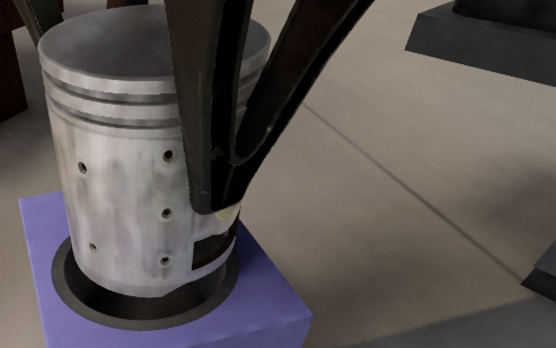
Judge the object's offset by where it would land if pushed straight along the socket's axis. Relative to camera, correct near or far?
Near
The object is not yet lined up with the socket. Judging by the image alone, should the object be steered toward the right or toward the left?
Toward the left
